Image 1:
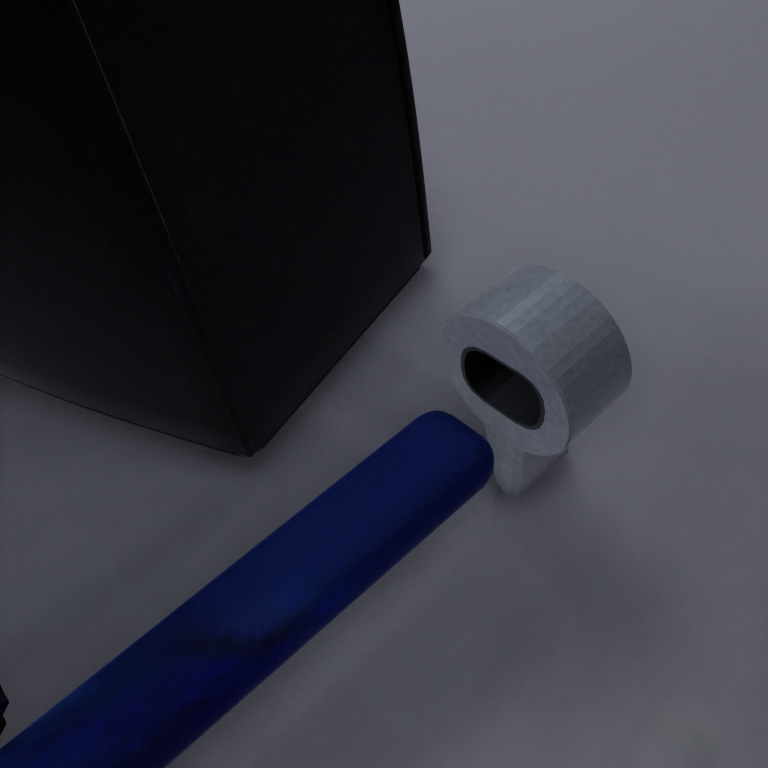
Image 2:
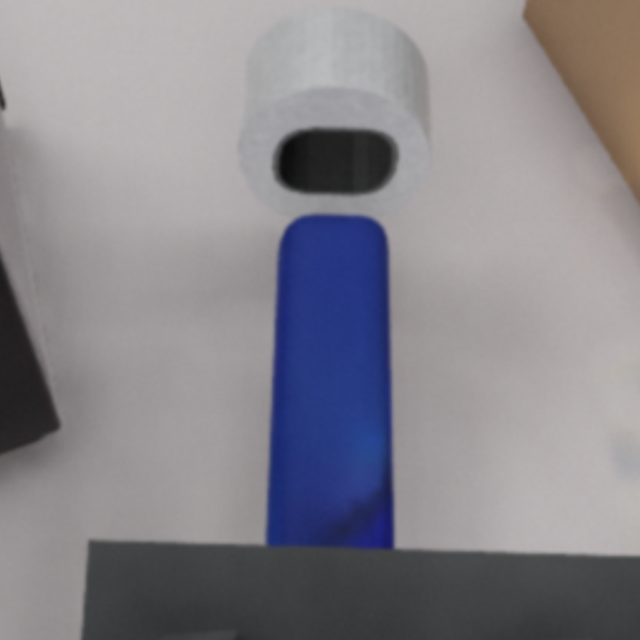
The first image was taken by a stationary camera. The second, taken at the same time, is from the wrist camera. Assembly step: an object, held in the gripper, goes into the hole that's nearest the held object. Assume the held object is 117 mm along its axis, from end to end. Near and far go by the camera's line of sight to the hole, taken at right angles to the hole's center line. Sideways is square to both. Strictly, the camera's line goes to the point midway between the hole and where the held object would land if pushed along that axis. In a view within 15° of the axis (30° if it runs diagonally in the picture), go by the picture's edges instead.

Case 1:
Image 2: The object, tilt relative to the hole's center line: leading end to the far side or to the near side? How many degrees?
1° to the far side
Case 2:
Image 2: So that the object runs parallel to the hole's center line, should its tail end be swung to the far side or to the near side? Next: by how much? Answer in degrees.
1° to the far side
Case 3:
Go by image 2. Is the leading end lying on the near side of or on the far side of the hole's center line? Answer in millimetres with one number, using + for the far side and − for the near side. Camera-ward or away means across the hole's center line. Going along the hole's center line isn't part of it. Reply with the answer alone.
6
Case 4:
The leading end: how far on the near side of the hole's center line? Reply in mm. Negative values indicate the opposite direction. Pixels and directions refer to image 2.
-6
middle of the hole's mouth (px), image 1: [500, 388]
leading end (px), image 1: [470, 435]
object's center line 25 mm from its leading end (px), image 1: [375, 514]
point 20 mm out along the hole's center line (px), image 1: [427, 450]
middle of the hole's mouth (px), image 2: [335, 162]
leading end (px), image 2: [333, 227]
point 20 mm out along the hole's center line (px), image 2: [334, 254]
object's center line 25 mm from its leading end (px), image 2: [331, 345]
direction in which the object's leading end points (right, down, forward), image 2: [0.00, -0.88, 0.48]
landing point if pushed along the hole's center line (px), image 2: [333, 188]
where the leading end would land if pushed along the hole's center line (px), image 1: [501, 408]
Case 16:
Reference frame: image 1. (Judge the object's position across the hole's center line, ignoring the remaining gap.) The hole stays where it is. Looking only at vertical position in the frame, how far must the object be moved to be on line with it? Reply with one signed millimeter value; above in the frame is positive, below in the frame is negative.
+3 mm
